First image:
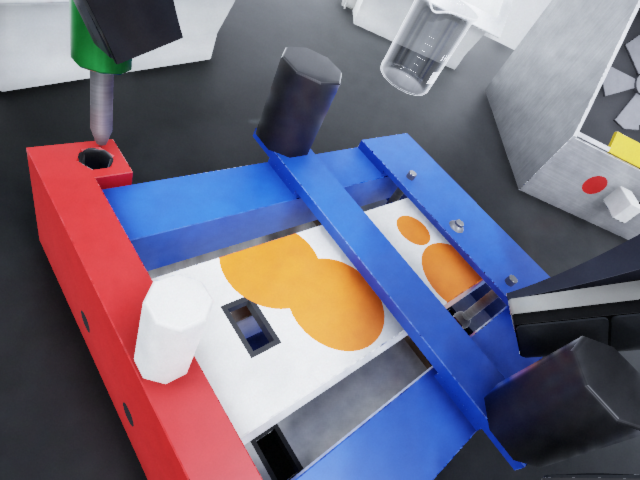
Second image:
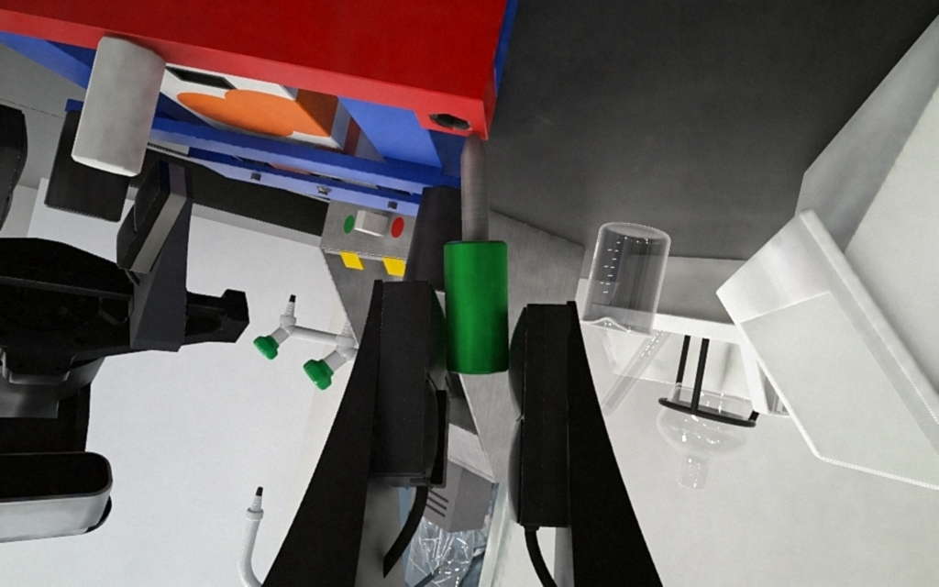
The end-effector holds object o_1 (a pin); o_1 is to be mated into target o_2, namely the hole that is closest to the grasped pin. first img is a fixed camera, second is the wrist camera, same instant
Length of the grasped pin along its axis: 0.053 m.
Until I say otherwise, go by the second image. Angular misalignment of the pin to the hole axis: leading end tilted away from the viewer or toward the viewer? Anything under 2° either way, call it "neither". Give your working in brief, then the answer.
If it were straight, the pin would be seen about 73° from end-on
It's seen about 76° from end-on
Its tail end leans 76 - 73 = 3° away from the viewer, so its leading end points toward the viewer
So: toward

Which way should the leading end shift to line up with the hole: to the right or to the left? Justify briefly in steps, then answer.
Leading end at (473, 134), hole at (450, 122)
Gap along the axis ≈ 0.7 mm
Pushed straight in, it lands at (474, 131)
Its miss has a component of 25.5 px to the right
Scale that way ≈ 4.52 px/mm
Offset = 25.5 / 4.52 = 5.6 mm
So: left

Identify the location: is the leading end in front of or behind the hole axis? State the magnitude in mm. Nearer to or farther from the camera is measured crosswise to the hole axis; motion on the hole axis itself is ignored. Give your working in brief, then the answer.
The second image: leading end at (473, 134), hole at (450, 122)
The first image: leading end at (101, 144), hole at (96, 158)
Let g be the gap along the axis, d the offset away from the second image's camera, and s the offset to the right in the second image
s ≈ 5.6 mm
In the second image it looks 1.4 mm out along the axis: 0.95 g + 0.3 d - 0.01 s = 1.4
In the first image it looks 1.4 mm across the axis (right is positive): 0.98 d - 0.19 s = 1.4
Solving: g = 0.7 mm, d = 2.5 mm
So: behind, 2.5 mm
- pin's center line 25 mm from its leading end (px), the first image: (101, 62)
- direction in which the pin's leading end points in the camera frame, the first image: [-0.29, 0.79, 0.54]
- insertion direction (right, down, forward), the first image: [-0.38, 0.62, 0.69]
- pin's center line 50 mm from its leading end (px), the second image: (478, 357)
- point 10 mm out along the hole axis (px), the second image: (440, 166)
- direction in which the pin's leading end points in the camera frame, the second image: [-0.02, -1.00, -0.03]
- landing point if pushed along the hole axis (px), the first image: (101, 145)
